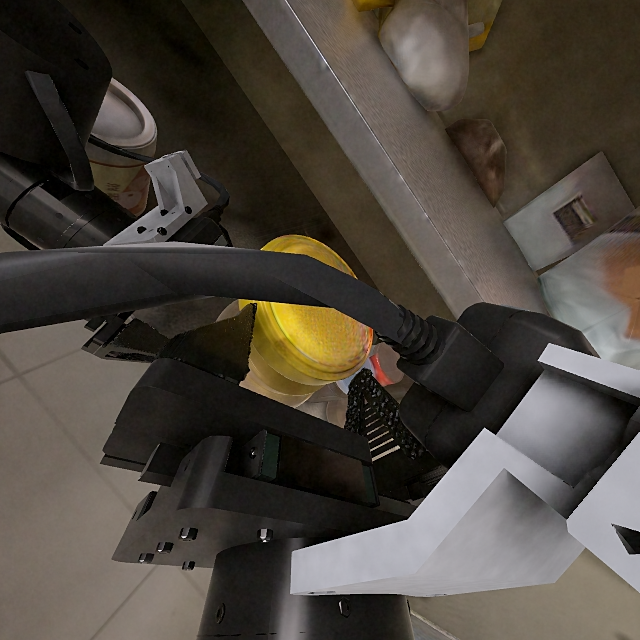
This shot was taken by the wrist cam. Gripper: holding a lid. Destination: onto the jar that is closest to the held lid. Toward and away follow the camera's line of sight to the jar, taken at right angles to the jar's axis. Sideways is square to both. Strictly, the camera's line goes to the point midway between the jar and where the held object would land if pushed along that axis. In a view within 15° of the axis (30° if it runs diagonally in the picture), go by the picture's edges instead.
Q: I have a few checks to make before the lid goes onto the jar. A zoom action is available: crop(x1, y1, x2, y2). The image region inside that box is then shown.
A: crop(170, 230, 410, 470)
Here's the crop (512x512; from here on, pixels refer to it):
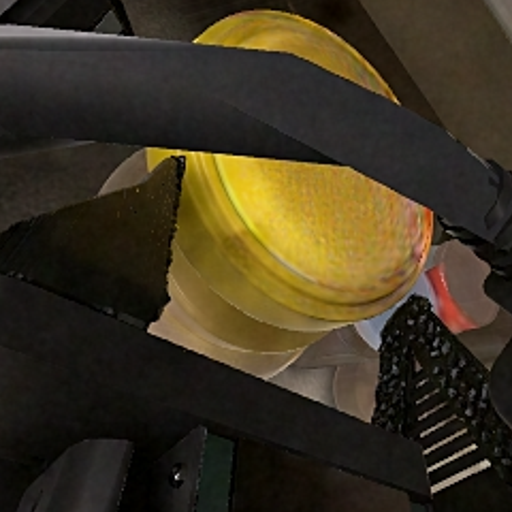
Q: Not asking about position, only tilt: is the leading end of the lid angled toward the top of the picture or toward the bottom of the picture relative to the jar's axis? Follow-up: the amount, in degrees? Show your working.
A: Leading end at (297, 172)
10 mm back along its center line: (314, 163)
If it were straight, that would be at (313, 162)
The difference has a component of 1.6 px toward the bottom of the picture
At about 2.71 px/mm, that's 1.6 / 2.71 = 0.6 mm
Its rear end leans asin(0.6 / 10) = 3° that way, so its leading end points toward the top of the picture
=> Up, 3°
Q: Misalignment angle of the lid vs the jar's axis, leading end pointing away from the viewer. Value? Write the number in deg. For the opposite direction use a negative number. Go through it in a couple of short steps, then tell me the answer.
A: If it were straight, the lid would be seen about 43° from end-on
It's seen about 44° from end-on
Its rear end leans 44 - 43 = 1° away from the viewer, so its leading end points toward the viewer
=> -1
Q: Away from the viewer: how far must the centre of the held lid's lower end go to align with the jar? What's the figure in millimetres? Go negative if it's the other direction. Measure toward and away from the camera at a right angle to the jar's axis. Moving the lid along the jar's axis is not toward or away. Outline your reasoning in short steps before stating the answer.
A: Leading end at (297, 172), jar at (271, 220)
Gap along the axis ≈ 35.0 mm
Pushed straight on, it lands at (252, 204)
Its miss has a component of 7.2 px toward the viewer
Scale that way ≈ 1.83 px/mm
Offset = 7.2 / 1.83 = 3.9 mm
=> 3.9
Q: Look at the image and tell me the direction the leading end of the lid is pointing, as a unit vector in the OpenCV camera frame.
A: [-0.63, 0.32, 0.70]
